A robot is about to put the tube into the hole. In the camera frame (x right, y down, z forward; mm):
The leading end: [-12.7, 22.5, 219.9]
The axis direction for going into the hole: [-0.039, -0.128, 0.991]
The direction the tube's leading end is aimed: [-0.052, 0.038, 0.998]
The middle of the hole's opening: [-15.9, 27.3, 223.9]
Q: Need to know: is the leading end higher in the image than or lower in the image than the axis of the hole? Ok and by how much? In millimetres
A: 5.3 mm higher
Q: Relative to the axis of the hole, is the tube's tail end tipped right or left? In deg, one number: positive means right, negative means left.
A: 1
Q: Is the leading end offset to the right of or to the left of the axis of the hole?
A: Right
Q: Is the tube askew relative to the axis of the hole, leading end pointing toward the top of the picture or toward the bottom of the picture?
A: Down
